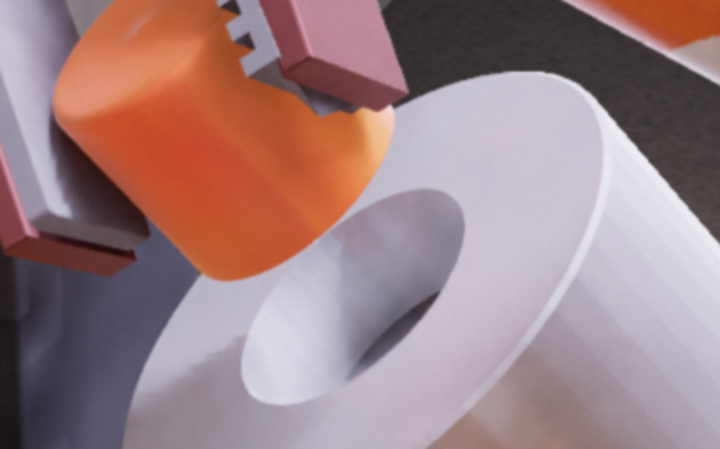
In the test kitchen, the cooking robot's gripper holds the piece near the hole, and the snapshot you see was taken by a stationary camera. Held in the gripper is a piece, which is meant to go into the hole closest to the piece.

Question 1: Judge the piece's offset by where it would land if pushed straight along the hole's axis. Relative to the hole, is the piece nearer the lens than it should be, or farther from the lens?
Nearer
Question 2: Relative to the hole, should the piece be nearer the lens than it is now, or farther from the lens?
Farther
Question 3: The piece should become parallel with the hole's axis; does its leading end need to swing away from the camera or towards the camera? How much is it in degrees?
towards, 1.5°
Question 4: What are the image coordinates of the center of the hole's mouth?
(350, 294)
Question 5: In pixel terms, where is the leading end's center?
(292, 184)
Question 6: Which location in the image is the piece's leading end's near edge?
(333, 226)
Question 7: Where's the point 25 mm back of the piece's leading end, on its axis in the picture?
(142, 26)
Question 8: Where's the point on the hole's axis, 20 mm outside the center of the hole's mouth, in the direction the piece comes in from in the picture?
(237, 176)
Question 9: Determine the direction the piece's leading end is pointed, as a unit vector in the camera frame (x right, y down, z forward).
[0.65, 0.64, 0.42]
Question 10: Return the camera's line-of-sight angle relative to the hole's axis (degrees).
62.6°
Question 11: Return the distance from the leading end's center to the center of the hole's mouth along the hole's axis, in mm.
17.1 mm
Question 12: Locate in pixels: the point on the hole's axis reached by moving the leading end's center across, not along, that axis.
(253, 194)
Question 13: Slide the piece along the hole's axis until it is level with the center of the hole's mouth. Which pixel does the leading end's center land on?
(389, 286)
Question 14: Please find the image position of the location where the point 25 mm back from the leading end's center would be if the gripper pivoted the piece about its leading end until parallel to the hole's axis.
(141, 24)
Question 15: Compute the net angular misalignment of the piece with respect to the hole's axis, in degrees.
1.5°
